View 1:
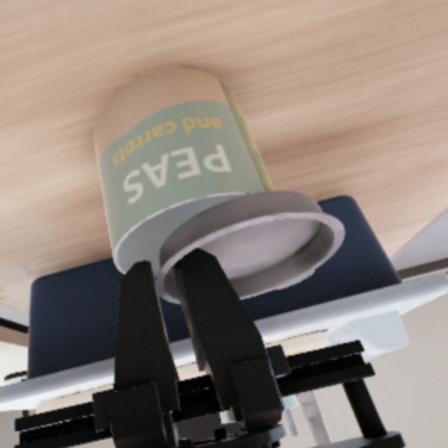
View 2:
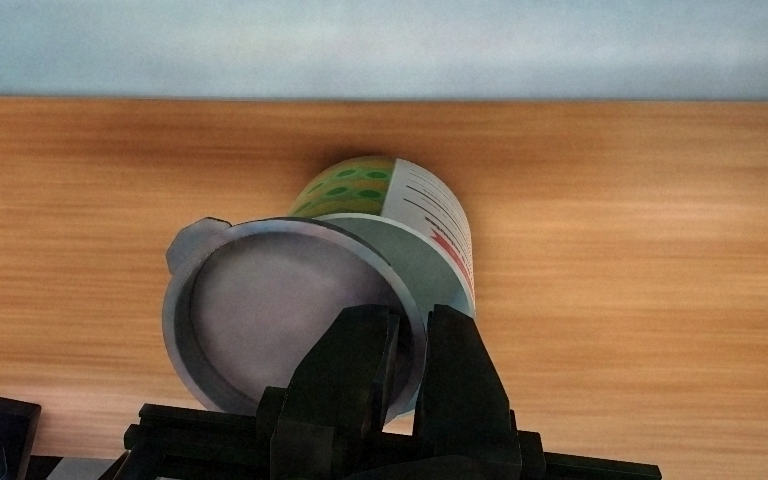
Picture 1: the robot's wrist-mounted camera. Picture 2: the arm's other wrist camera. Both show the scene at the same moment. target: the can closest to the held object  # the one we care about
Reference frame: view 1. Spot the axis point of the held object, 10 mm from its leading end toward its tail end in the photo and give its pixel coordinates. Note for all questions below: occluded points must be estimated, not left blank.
(246, 268)
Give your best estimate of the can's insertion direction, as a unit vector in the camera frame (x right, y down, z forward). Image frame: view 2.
[0.10, -0.38, 0.92]
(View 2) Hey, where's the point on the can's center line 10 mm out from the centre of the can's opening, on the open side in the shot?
(350, 344)
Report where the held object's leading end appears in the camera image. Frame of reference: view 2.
(301, 321)
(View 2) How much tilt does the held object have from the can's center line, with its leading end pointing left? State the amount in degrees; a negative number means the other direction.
1.0
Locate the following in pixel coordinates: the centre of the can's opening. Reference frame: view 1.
(199, 246)
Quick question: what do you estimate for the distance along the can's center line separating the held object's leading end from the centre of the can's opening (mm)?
2 mm
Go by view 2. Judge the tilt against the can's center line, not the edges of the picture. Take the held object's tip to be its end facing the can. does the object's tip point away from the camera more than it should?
no
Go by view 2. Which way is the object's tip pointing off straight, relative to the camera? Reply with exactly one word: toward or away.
toward
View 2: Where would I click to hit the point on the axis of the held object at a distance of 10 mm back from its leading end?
(293, 342)
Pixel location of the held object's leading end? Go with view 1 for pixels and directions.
(238, 244)
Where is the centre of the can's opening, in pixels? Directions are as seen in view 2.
(355, 324)
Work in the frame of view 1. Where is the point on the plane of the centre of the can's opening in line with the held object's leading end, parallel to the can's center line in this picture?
(236, 238)
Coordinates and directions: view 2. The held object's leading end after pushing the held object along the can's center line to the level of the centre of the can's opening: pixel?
(303, 316)
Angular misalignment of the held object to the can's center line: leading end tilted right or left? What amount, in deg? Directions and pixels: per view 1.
0.0°
